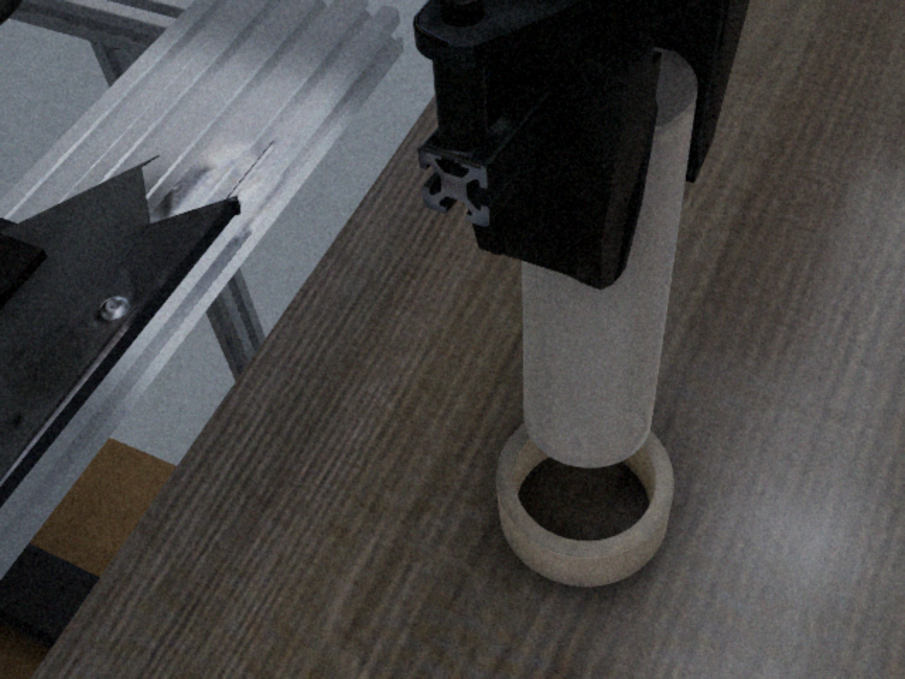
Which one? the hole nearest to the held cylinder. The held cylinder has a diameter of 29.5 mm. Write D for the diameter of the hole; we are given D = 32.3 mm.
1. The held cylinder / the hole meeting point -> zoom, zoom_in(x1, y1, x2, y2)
zoom_in(360, 210, 780, 630)
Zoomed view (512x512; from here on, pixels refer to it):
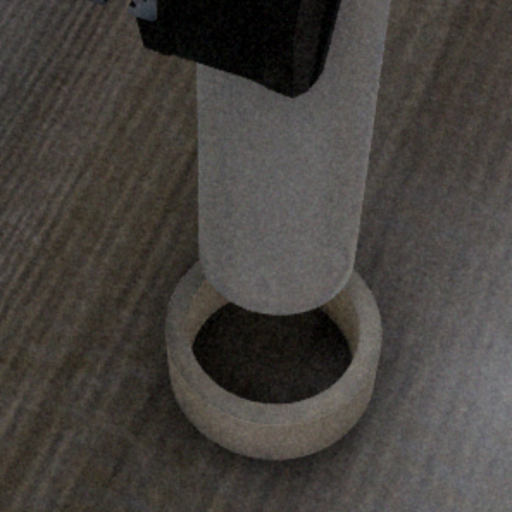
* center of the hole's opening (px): (272, 325)
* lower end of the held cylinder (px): (276, 252)
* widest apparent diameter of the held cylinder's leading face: 155 px
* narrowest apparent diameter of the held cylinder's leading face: 122 px
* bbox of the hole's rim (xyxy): [188, 253, 359, 403]
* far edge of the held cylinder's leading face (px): (279, 194)
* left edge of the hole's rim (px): (187, 319)
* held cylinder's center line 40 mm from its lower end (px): (285, 107)
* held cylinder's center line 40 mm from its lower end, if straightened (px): (282, 123)
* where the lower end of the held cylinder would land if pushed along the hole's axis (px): (275, 273)
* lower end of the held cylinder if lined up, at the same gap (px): (273, 305)
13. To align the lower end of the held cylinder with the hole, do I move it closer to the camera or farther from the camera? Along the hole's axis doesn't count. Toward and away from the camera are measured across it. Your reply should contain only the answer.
closer
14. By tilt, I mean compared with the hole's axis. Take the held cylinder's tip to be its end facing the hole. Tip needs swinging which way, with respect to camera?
Away from the camera.
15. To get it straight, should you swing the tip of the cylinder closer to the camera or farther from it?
farther
